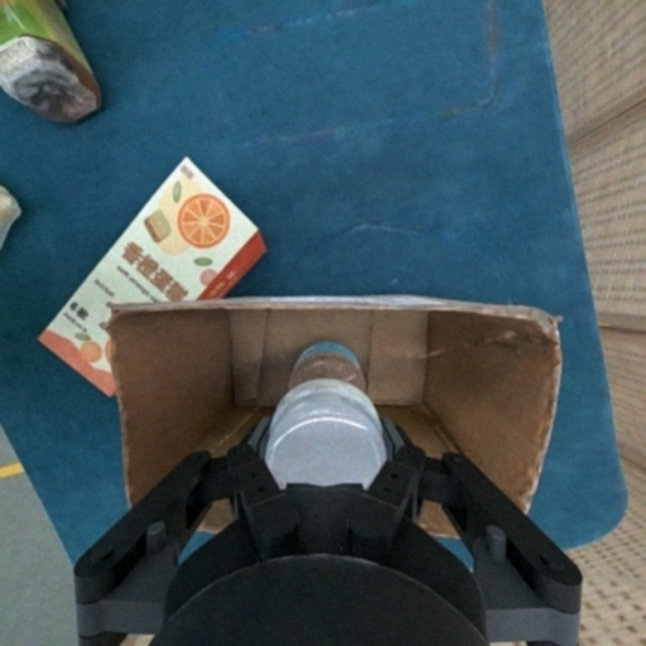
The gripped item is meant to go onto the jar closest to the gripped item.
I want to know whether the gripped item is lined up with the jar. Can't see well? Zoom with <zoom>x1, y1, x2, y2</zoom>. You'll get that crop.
<zoom>270, 350, 440, 520</zoom>
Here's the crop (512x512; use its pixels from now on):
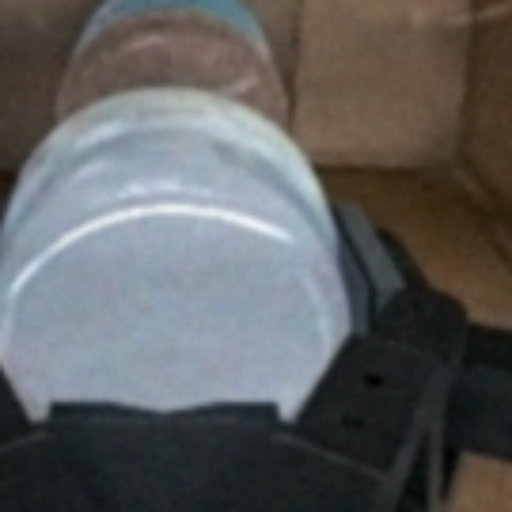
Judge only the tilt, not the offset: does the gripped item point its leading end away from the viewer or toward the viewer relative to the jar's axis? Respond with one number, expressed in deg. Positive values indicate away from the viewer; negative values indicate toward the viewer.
-1
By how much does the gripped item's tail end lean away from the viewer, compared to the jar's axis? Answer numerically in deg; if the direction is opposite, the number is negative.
1
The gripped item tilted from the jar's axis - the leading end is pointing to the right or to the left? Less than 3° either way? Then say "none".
none
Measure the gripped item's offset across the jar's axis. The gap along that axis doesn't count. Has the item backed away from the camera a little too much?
Yes
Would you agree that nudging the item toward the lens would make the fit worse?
No
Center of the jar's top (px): (171, 144)
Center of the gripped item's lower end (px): (167, 237)
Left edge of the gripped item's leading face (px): (8, 235)
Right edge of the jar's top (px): (282, 146)
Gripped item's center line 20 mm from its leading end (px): (167, 295)
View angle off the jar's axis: 24°
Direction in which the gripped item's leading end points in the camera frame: [0.01, -0.16, 0.99]
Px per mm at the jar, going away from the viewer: 3.4
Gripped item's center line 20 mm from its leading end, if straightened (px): (167, 293)
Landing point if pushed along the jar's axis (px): (169, 152)
